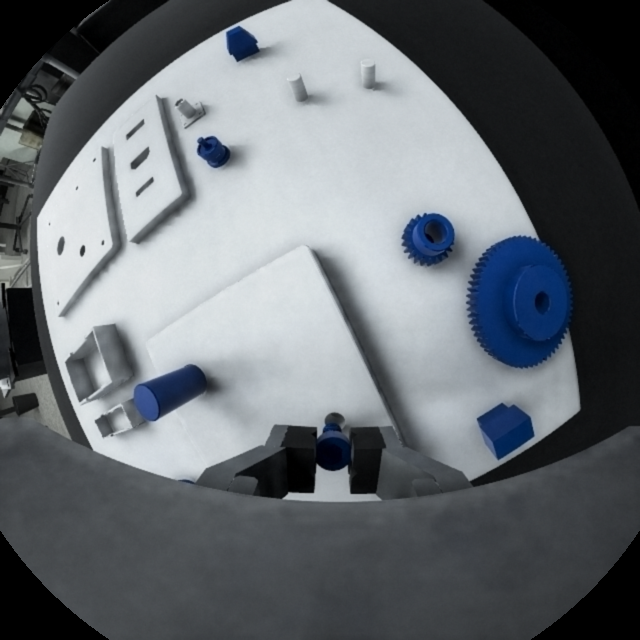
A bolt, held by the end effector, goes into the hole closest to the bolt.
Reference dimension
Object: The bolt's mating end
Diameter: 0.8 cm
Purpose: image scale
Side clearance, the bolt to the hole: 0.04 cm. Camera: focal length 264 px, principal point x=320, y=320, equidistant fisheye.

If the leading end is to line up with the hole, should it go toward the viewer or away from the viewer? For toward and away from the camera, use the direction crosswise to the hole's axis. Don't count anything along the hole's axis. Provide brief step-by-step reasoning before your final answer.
Leading end at x=332, y=431, hole at x=335, y=421
Gap along the axis ≈ 4.6 mm
Pushed straight in, it lands at x=333, y=426
Its miss has a component of 4.9 px away from the viewer
Scale that way ≈ 1.96 px/mm
Offset = 4.9 / 1.96 = 2.5 mm
=> toward
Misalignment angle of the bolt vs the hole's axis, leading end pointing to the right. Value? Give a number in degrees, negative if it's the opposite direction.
-5
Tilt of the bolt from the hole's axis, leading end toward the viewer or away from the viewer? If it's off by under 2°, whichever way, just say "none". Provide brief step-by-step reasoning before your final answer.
If it were straight, the bolt would be seen about 29° from end-on
It's seen about 16° from end-on
Its tail end leans 29 - 16 = 13° toward the viewer, so its leading end points away from the viewer
=> away
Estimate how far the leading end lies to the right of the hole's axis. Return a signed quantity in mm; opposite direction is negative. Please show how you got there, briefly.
Leading end at x=332, y=431, hole at x=335, y=421
Gap along the axis ≈ 4.6 mm
Pushed straight in, it lands at x=333, y=426
Its miss has a component of 0.5 px to the left
Scale that way ≈ 2.25 px/mm
Offset = 0.5 / 2.25 = 0.2 mm
=> -0.2
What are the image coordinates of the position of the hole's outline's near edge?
x=337, y=413
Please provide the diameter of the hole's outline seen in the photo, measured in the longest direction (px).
20
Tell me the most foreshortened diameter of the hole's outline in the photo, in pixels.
18
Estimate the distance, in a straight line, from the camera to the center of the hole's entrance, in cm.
11.9 cm
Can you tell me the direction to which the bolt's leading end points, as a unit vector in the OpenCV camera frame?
[0.03, 0.13, 0.99]
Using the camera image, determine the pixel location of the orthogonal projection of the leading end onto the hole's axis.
x=333, y=426
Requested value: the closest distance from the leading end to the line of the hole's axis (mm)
2.5
